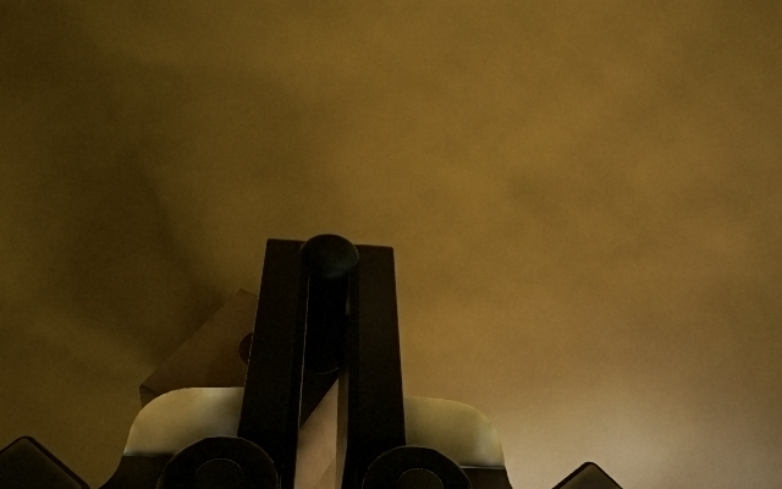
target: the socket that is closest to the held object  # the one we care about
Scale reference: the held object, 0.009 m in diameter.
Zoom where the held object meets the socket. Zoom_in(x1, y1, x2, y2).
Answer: zoom_in(200, 190, 450, 440)
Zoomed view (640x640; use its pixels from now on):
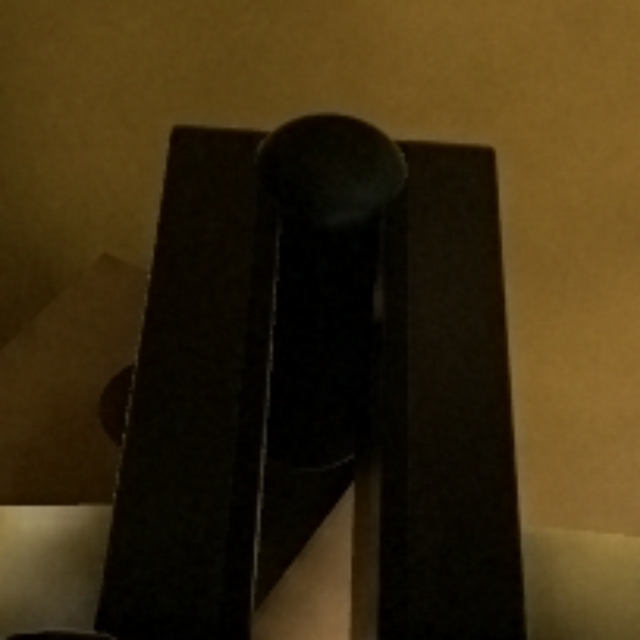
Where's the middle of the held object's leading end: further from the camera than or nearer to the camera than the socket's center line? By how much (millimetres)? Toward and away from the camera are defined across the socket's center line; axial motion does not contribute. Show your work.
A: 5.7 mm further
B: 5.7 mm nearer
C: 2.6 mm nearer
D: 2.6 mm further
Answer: Leading end at (305, 428), socket at (174, 407)
Gap along the axis ≈ 1.3 mm
Pushed straight in, it lands at (304, 442)
Its miss has a component of 29.0 px nearer to the camera
Scale that way ≈ 11.28 px/mm
Offset = 29.0 / 11.28 = 2.6 mm
Answer: C
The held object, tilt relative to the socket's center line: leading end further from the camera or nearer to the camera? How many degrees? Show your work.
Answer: If it were straight, the held object would be seen about 42° from end-on
It's seen about 40° from end-on
Its tail end leans 42 - 40 = 2° nearer to the camera, so its leading end points further from the camera
Answer: further, 2 degrees
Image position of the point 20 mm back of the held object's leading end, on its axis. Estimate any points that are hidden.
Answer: (328, 209)
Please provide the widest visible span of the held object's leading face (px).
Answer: 135 px
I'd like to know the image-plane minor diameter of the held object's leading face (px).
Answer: 104 px
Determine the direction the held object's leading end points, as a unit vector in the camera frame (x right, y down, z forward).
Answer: [-0.13, 0.75, 0.65]
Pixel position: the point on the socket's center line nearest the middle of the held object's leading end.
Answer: (174, 393)
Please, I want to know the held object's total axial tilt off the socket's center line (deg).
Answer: 3 degrees
